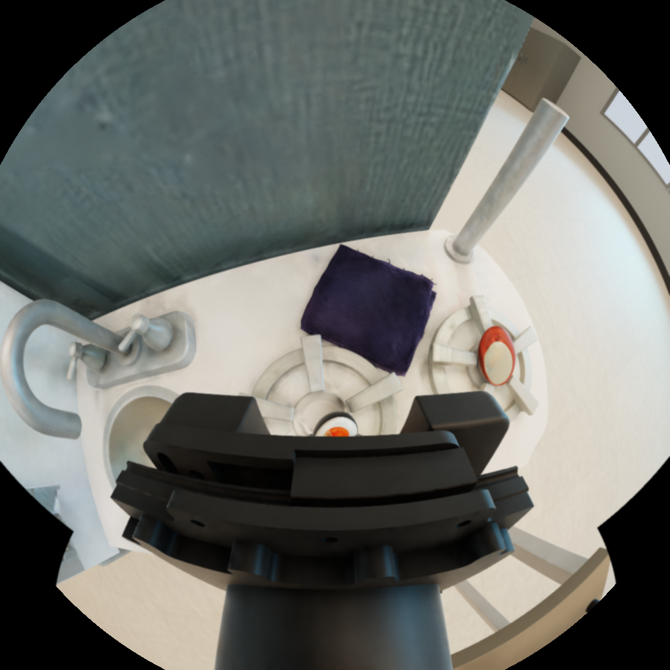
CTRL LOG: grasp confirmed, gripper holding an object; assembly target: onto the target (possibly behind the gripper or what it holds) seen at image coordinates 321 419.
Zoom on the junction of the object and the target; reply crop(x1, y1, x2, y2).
crop(270, 390, 370, 490)
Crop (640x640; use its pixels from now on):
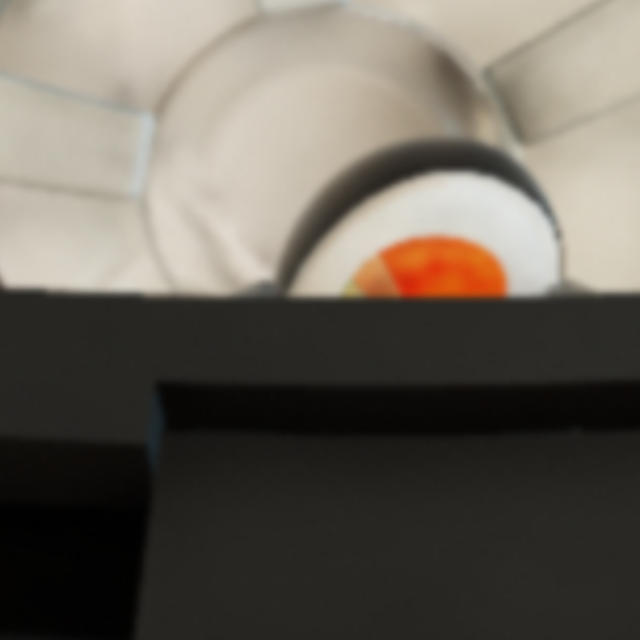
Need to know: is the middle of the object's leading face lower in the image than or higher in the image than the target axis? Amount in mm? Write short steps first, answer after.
Leading end at (409, 276), target at (329, 191)
Gap along the axis ≈ 29.1 mm
Pushed straight on, it lands at (403, 258)
Its miss has a component of 66.8 px down in the image
Scale that way ≈ 7.65 px/mm
Offset = 66.8 / 7.65 = 8.7 mm
=> lower, 8.7 mm
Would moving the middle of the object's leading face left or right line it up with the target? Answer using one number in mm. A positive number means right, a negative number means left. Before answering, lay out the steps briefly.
Leading end at (409, 276), target at (329, 191)
Gap along the axis ≈ 29.1 mm
Pushed straight on, it lands at (403, 258)
Its miss has a component of 73.8 px right
Scale that way ≈ 7.86 px/mm
Offset = 73.8 / 7.86 = 9.4 mm
=> -9.4
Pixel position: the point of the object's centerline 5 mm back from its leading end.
(414, 285)
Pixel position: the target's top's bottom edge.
(329, 326)
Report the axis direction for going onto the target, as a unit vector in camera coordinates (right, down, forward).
[-0.03, 0.29, 0.96]
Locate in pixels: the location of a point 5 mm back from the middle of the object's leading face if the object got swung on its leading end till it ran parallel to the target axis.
(411, 279)
